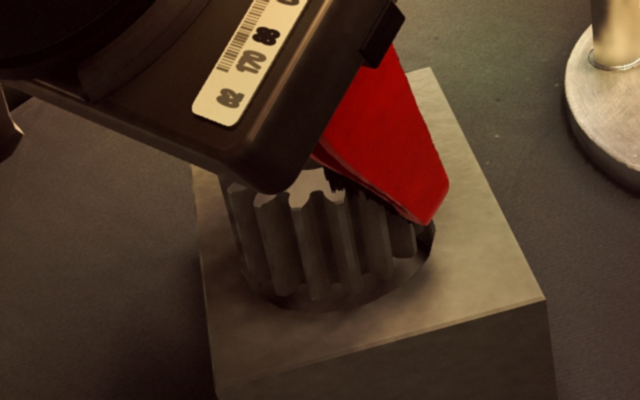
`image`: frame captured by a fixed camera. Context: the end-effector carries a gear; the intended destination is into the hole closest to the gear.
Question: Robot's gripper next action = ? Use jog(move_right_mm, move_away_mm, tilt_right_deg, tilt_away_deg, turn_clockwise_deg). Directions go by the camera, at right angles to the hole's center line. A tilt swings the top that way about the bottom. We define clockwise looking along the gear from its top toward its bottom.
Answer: jog(1.0, 2.8, -3, -1, 0)
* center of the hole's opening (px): (336, 242)
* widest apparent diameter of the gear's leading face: 185 px
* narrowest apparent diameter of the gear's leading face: 114 px
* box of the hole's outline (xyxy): [242, 180, 435, 312]
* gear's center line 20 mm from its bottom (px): (316, 168)
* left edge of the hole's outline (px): (240, 268)
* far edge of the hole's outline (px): (321, 185)
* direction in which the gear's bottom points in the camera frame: [0.16, 0.79, 0.59]
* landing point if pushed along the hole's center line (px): (334, 250)
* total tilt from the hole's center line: 3°
